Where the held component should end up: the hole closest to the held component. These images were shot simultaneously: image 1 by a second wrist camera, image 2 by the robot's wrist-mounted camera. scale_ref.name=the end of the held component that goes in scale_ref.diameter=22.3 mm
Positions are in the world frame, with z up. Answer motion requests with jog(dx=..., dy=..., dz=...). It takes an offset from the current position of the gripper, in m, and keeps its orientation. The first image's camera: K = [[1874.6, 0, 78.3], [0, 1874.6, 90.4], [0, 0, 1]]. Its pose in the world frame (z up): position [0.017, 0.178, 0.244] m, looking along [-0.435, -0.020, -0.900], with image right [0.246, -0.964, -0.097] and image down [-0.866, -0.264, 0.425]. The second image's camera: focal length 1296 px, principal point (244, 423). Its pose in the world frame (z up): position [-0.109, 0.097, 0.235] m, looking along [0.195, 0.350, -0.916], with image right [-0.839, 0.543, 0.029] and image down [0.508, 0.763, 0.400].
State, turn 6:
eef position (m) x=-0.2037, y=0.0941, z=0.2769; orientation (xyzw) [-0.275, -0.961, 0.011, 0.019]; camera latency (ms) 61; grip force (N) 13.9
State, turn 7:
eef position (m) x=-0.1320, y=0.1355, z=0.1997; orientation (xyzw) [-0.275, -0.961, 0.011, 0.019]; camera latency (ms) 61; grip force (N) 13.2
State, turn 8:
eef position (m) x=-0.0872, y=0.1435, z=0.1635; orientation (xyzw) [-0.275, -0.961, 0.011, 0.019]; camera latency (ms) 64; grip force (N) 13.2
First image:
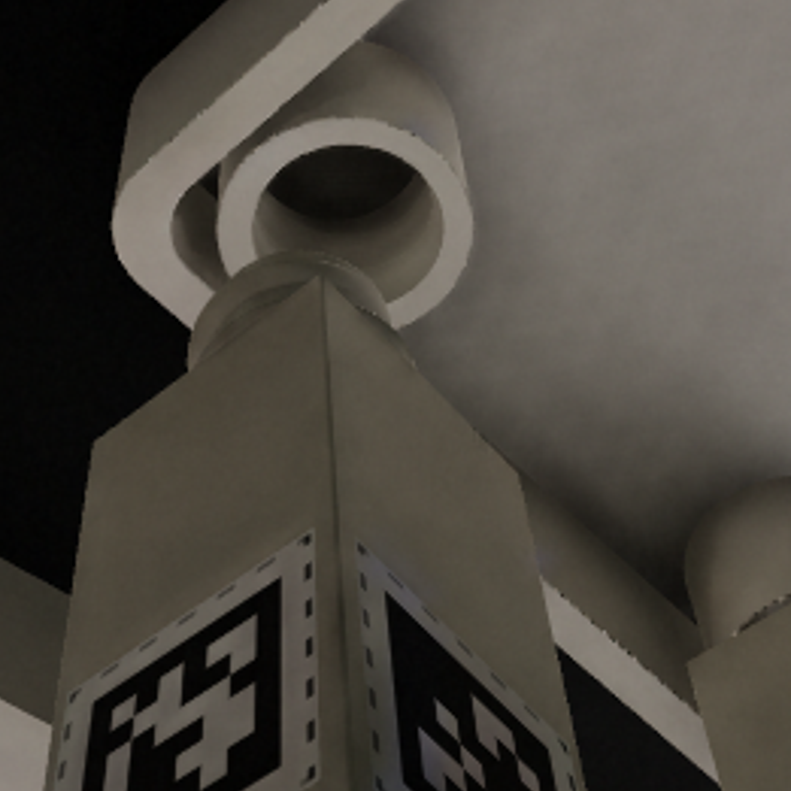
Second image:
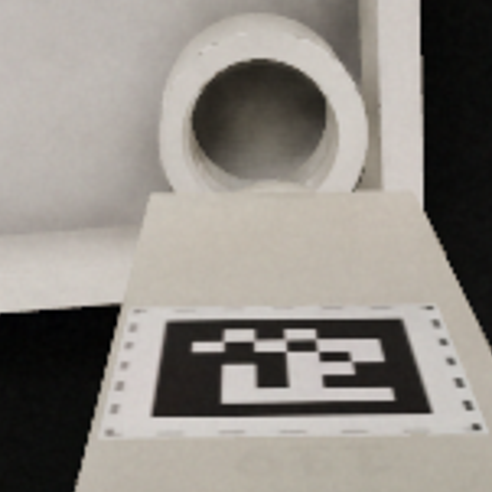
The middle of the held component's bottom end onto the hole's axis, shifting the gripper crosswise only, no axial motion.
jog(dx=-0.0040, dy=-0.0079, dz=0.0000)
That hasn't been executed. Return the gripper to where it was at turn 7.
jog(dx=-0.0448, dy=-0.0080, dz=0.0362)
